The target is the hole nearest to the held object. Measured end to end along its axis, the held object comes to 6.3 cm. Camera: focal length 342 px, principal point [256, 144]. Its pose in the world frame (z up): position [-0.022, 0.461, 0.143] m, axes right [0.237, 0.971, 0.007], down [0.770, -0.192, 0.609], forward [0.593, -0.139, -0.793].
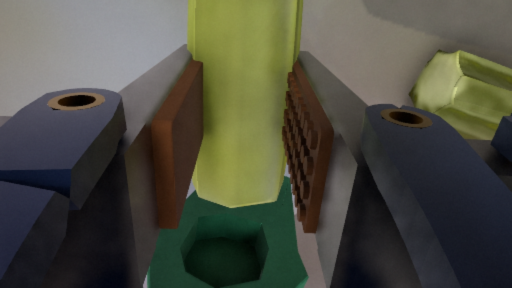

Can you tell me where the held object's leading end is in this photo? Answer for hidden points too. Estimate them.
[238, 183]
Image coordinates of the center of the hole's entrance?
[226, 247]
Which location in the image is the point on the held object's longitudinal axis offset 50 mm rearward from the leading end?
[248, 22]
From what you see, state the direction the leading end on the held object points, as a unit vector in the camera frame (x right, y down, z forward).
[-0.07, 0.90, 0.42]
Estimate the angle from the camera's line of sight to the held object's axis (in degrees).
58°
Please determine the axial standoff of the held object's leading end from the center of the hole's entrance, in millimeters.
31.1 mm
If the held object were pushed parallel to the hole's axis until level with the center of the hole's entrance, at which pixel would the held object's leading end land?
[226, 241]
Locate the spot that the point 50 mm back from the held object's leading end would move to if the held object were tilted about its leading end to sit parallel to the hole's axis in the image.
[271, 35]
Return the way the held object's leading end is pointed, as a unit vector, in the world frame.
[0.93, -0.30, 0.21]
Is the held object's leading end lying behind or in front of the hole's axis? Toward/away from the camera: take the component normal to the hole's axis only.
Behind
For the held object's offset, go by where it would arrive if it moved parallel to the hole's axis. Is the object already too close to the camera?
No
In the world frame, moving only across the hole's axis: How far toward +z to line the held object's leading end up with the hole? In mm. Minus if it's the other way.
2.7
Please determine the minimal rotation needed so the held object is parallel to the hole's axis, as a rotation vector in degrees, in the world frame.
[5, 11, -6]
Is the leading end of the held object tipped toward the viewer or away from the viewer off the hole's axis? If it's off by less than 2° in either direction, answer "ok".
Toward
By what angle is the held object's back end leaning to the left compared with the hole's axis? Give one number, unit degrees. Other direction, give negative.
8
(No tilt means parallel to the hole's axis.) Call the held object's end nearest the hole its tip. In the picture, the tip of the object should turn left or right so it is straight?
left
